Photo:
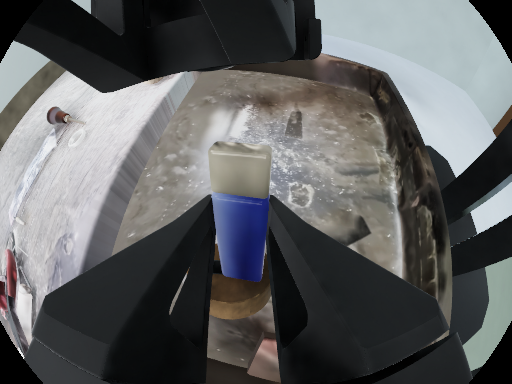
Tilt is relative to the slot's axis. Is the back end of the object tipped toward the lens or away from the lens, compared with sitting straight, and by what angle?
Toward the lens, 10°

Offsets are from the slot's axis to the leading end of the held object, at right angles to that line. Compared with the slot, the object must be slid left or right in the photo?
Left

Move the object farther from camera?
Yes

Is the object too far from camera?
No

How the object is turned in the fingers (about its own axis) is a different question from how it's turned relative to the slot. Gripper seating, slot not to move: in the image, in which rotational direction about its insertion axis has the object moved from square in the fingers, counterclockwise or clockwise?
Clockwise

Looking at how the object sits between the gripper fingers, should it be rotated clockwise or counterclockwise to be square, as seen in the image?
Counterclockwise

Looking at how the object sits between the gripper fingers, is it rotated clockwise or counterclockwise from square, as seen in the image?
Clockwise

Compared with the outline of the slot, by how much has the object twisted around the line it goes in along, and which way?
Clockwise, 11°.

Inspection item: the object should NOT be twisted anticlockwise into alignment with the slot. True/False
False
